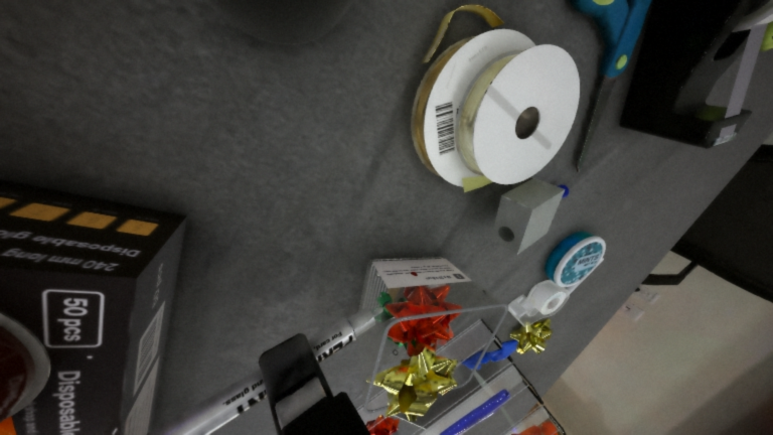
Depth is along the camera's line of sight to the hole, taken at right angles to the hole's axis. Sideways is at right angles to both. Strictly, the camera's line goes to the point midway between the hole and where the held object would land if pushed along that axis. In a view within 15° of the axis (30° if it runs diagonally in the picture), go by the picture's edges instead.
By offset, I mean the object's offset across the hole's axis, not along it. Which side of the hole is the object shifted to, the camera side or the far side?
The camera side, 5 mm.

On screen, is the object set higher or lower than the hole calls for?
higher

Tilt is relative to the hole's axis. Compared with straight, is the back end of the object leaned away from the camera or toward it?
Toward the camera

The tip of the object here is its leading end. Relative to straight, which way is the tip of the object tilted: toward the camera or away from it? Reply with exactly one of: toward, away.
away
